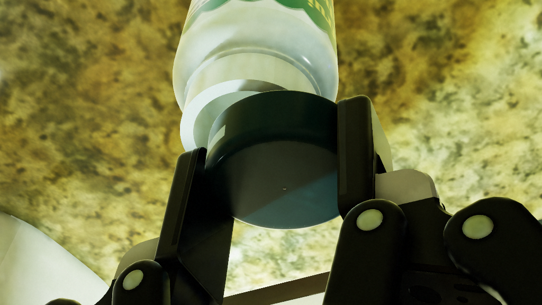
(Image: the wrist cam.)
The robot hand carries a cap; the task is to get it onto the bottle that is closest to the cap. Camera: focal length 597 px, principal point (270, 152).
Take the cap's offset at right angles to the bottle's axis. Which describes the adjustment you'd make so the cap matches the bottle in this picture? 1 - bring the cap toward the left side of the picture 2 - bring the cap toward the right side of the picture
1
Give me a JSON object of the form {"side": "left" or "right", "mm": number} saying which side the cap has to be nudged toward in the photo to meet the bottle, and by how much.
{"side": "left", "mm": 9.5}
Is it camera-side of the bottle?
Yes.
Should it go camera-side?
No.
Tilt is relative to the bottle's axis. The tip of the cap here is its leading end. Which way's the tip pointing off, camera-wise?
Toward the camera.
